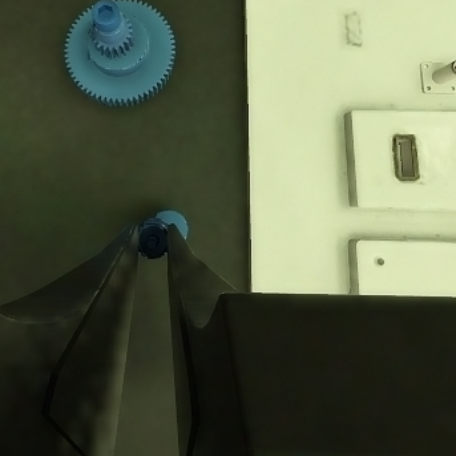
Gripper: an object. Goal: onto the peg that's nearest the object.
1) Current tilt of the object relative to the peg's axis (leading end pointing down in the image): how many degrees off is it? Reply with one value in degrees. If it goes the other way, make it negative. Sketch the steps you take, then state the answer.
Leading end at [154, 235]
20 mm back along its center line: [152, 243]
If it were straight, that would be at [152, 239]
The difference has a component of 4.5 px down in the image
At about 2.9 px/mm, that's 4.5 / 2.9 = 1.6 mm
Its tail end leans asin(1.6 / 20) = 5° that way, so its leading end points up in the image
So: -5

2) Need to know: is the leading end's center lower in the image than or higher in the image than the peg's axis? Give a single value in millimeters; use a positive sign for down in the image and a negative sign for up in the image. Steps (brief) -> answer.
Leading end at [154, 235], peg at [168, 229]
Gap along the axis ≈ 1.5 mm
Pushed straight on, it lands at [154, 234]
Its miss has a component of 5.4 px down in the image
Scale that way ≈ 2.49 px/mm
Offset = 5.4 / 2.49 = 2.2 mm
So: +2.2

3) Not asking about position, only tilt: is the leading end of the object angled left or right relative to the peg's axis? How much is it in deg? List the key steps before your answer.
Leading end at [154, 235]
20 mm back along its center line: [152, 243]
If it were straight, that would be at [152, 239]
The difference has a component of 0.9 px left
At about 2.82 px/mm, that's 0.9 / 2.82 = 0.3 mm
Its tail end leans asin(0.3 / 20) = 1° that way, so its leading end points right
So: Right, 1°
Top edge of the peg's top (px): [168, 209]
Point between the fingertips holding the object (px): [151, 231]
